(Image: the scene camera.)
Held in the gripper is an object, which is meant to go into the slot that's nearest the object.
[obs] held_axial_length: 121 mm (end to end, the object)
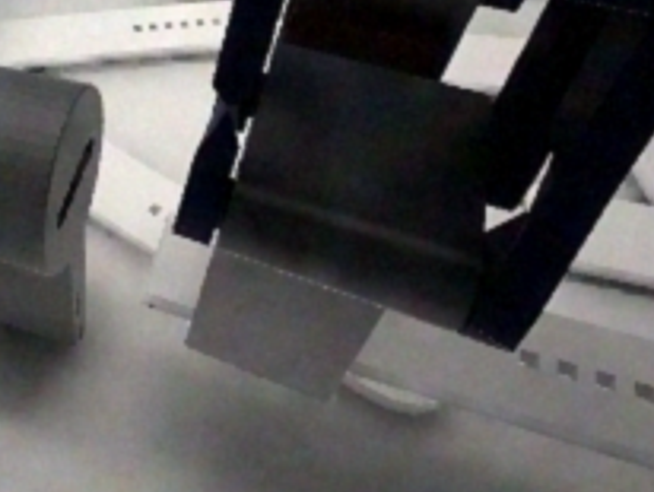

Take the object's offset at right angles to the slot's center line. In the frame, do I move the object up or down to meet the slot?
up

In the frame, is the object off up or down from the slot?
down

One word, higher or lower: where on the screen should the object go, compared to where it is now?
higher
